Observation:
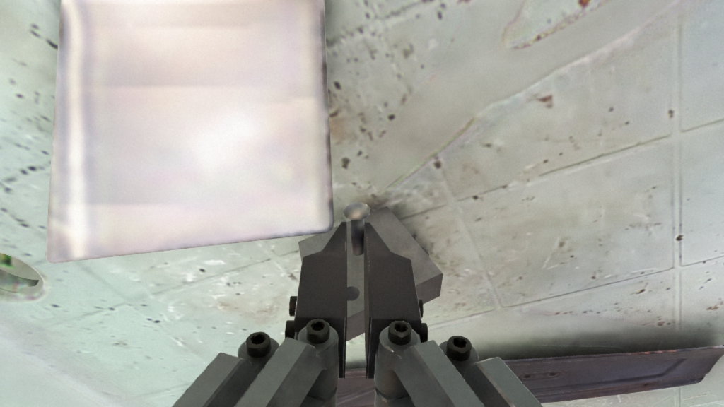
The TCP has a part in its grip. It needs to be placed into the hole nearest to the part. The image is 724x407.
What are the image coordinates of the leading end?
(358, 251)

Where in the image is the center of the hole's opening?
(350, 293)

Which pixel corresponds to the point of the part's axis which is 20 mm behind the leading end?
(356, 206)

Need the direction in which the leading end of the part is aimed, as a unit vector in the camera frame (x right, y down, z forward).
[0.02, 0.81, 0.58]

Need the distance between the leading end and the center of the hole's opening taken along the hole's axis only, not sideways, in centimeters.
2.7 cm

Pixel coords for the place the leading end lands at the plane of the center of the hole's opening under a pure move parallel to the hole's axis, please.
(360, 296)

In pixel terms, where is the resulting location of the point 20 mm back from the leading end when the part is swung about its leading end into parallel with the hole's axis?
(356, 212)

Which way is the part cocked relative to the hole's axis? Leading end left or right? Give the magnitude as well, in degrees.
left, 1 deg

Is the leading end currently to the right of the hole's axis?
yes

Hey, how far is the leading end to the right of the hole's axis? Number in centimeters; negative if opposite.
0.4

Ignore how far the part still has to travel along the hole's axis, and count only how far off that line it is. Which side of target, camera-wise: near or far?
Near.

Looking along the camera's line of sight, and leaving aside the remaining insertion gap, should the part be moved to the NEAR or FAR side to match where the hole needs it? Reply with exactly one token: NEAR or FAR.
FAR

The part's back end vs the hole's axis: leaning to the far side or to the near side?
far side
